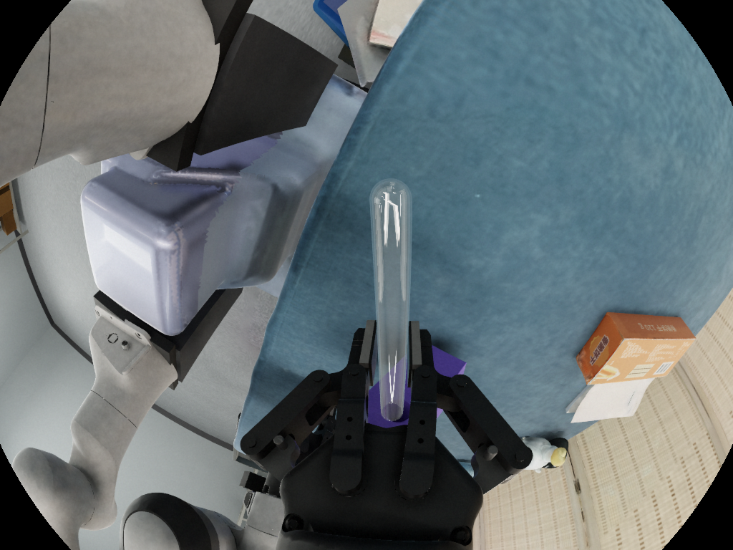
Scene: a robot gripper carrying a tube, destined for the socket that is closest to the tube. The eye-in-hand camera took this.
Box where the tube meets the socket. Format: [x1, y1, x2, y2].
[340, 360, 440, 460]
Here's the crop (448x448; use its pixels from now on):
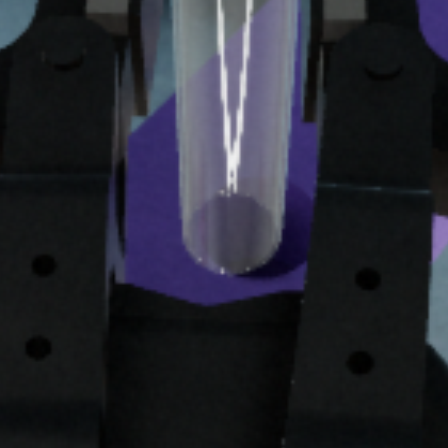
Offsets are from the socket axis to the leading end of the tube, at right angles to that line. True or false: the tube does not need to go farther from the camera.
False
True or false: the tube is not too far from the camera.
True
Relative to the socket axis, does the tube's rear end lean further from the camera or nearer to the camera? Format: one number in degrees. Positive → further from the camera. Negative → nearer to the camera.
0
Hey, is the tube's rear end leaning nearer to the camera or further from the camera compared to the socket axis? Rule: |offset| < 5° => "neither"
neither
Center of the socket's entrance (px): (260, 226)
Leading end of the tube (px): (232, 232)
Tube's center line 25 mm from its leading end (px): (233, 168)
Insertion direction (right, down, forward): [0.07, 0.84, 0.55]
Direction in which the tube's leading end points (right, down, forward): [0.06, 0.84, 0.54]
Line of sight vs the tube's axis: 29°
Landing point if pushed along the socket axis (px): (232, 246)
